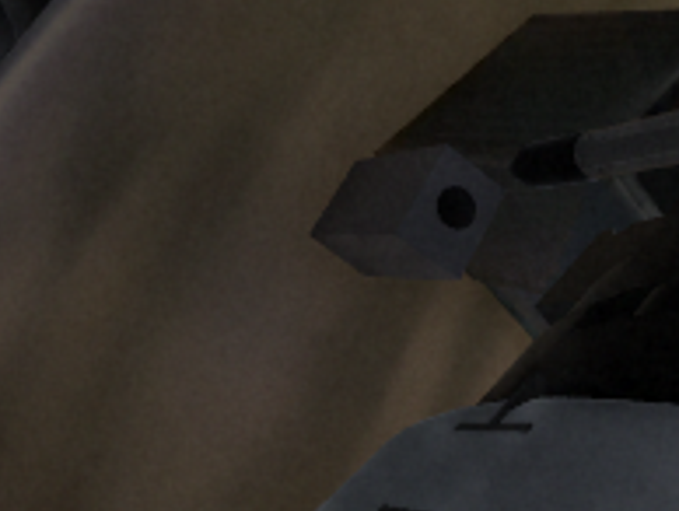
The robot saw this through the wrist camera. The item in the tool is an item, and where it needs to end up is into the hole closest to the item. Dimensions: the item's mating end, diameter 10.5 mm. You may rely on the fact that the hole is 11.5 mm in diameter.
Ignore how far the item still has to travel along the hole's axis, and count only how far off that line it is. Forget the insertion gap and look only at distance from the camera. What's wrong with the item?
Too close to the camera.
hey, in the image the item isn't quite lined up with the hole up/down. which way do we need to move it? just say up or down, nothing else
down
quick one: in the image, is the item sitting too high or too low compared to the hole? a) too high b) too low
a
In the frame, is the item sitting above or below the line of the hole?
Above
